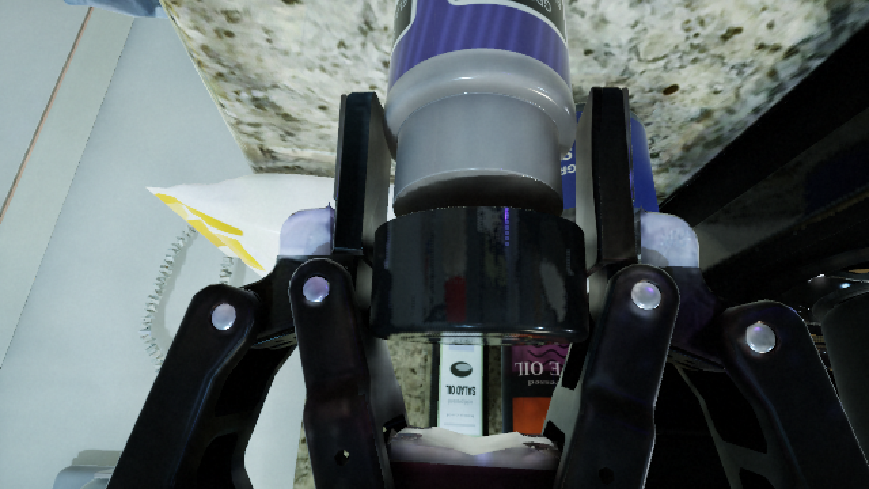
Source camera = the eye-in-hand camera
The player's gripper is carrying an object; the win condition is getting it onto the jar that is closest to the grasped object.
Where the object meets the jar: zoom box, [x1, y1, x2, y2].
[280, 110, 630, 460]
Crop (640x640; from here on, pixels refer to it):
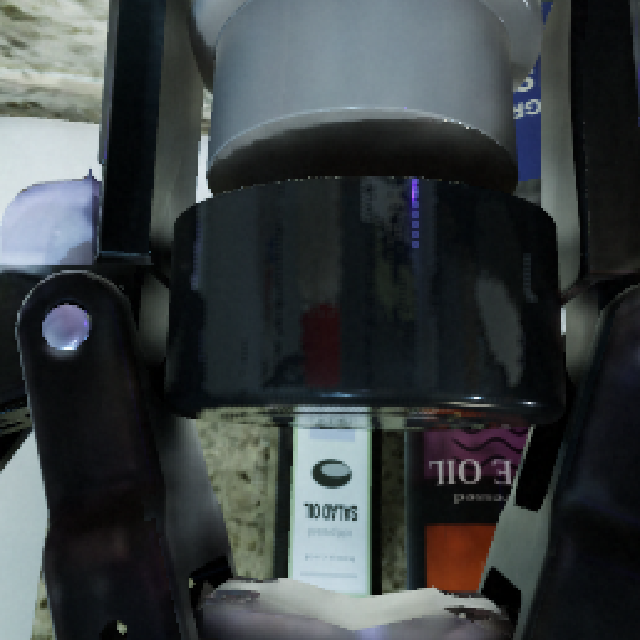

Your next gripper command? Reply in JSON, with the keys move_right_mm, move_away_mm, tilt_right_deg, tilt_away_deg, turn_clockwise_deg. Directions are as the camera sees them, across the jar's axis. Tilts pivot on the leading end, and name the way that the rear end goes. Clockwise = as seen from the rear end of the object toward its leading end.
{"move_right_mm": -0.1, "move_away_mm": 2.3, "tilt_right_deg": 0, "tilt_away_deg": -8, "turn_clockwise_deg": 0}
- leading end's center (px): (360, 237)
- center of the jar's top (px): (359, 190)
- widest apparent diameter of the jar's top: 315 px
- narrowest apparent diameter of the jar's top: 139 px
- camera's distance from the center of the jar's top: 10.7 cm
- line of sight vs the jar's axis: 64°
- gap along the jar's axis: 7.4 mm
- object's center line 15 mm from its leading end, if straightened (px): (360, 359)
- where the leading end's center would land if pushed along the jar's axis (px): (361, 182)
